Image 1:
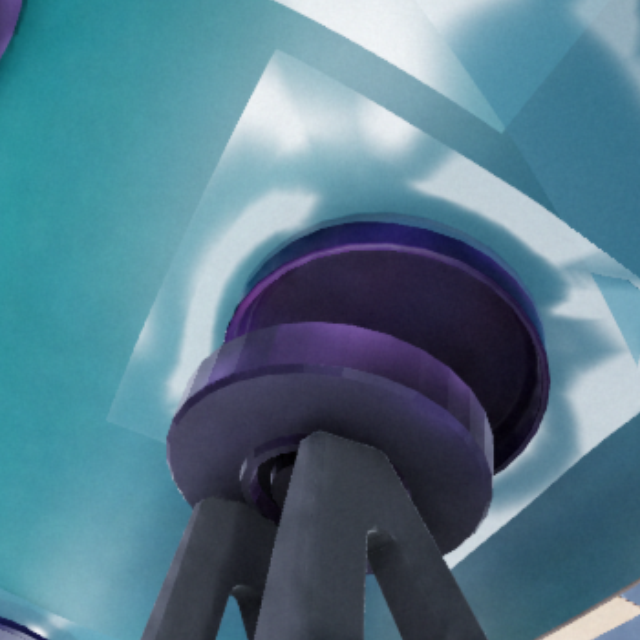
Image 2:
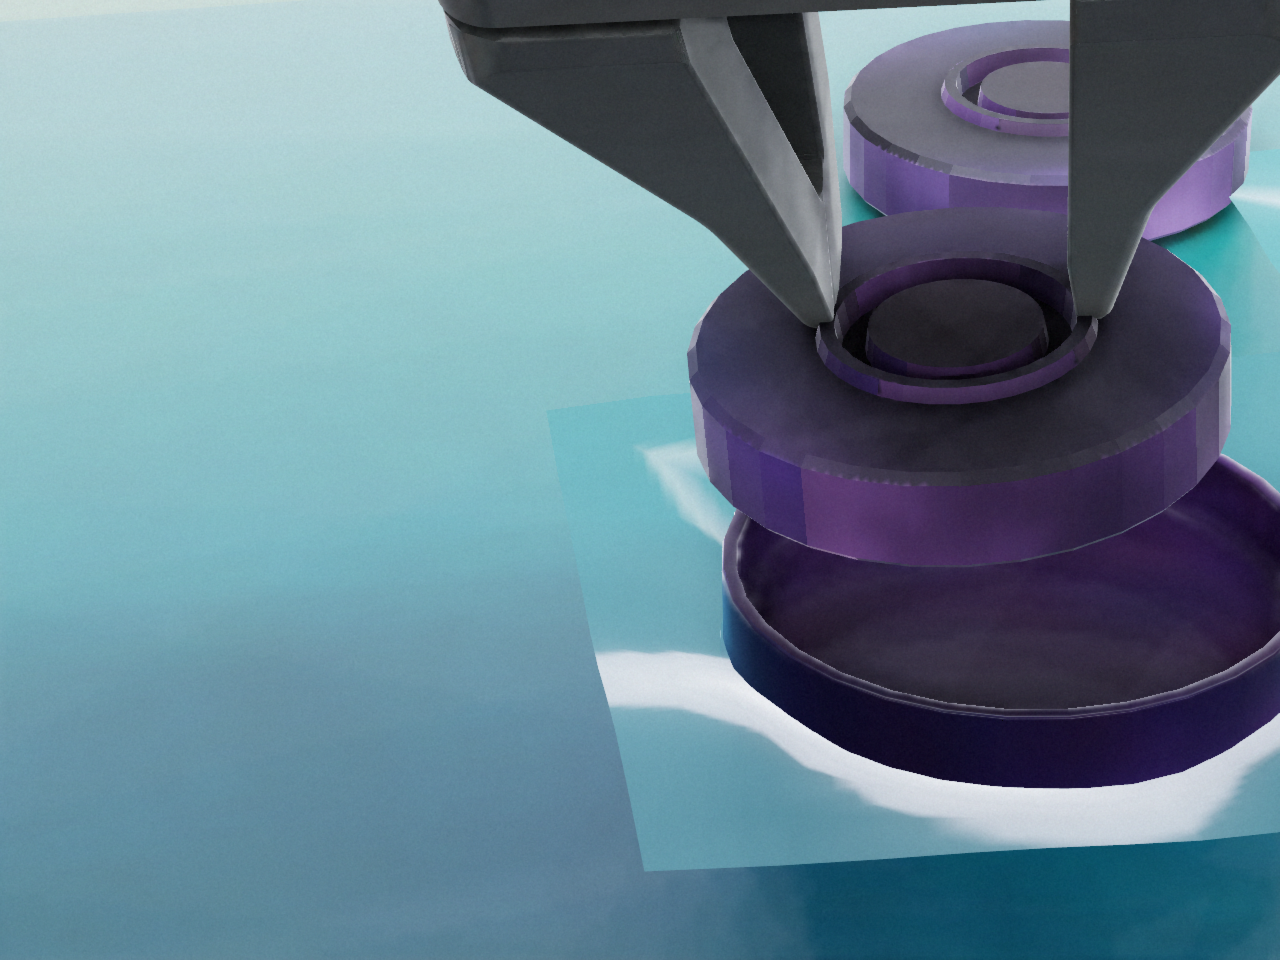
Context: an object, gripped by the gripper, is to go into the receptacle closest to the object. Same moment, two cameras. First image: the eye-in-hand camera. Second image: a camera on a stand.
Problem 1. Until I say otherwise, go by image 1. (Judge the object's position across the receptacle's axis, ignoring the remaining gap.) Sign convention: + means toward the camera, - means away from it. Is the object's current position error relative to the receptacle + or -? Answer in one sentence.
The error is -.

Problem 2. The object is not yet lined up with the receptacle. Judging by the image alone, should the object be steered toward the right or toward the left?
Toward the right

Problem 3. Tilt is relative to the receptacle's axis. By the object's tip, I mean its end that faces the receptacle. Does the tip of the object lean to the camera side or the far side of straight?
It leans to the camera side, by 4.7°.

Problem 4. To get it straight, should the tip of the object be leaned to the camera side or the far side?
Lean it 4.7° to the far side.
